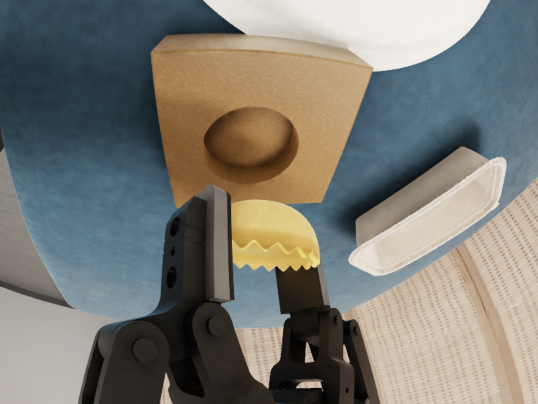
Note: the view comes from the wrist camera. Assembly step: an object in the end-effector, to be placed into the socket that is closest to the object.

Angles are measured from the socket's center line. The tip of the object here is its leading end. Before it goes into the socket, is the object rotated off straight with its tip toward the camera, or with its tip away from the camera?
It's rotated with its tip toward the camera.
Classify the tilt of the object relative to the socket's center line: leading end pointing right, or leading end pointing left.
Right
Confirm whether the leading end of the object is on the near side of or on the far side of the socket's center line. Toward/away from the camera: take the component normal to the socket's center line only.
Far side
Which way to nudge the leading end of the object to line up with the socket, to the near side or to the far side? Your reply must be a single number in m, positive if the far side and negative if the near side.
-0.0030
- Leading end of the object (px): (262, 211)
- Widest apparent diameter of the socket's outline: 97 px
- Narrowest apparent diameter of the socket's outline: 76 px
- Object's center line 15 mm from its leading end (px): (259, 246)
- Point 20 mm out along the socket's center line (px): (255, 177)
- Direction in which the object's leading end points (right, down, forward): [0.07, -0.91, 0.40]
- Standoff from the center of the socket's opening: 0.0371 m
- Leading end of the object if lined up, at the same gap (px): (260, 206)
